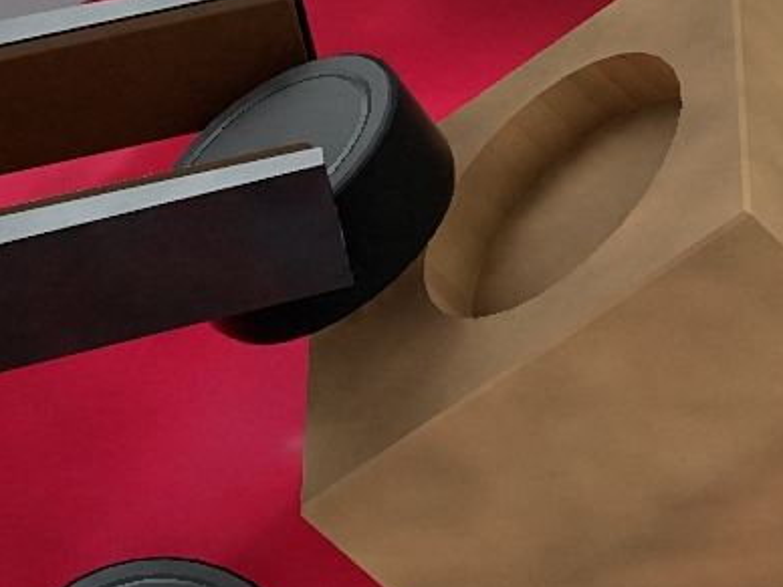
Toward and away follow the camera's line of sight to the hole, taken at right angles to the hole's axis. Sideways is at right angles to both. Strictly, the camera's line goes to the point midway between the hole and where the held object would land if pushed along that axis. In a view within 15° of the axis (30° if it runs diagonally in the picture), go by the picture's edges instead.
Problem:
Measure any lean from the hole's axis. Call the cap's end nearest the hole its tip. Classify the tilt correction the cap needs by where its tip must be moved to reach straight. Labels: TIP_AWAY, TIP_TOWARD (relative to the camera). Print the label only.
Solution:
TIP_TOWARD
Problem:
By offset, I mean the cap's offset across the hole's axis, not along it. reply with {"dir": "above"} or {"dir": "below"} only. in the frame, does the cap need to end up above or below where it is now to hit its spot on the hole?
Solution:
{"dir": "above"}
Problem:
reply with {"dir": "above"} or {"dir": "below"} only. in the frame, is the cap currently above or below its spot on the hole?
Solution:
{"dir": "below"}
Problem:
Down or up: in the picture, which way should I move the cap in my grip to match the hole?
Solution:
up
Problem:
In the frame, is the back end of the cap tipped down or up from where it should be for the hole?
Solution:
up
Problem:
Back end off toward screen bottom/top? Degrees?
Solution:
Toward screen top, 7.9°
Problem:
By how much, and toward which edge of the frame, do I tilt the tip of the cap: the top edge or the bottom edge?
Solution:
7.9° toward the top edge
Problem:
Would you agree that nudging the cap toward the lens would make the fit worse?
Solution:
No
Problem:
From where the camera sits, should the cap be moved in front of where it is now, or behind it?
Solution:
in front
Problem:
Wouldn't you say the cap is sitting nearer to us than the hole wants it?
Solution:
No
